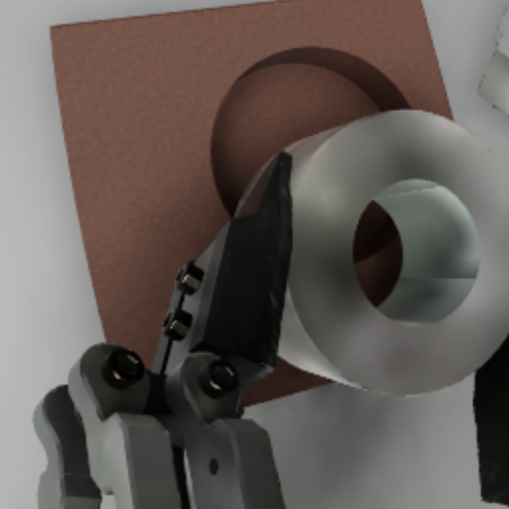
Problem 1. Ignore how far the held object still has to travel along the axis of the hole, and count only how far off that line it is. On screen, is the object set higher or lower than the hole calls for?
lower

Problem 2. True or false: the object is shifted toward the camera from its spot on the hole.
True

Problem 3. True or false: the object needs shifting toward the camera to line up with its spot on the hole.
False

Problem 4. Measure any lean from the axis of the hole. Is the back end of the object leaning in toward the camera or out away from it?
away

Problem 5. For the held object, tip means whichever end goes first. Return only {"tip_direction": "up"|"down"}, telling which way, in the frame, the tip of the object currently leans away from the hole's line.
{"tip_direction": "up"}

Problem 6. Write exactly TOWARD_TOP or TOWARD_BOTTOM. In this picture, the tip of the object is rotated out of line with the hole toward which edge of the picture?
TOWARD_TOP

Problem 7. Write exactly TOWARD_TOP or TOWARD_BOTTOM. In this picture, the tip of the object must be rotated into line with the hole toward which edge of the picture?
TOWARD_BOTTOM
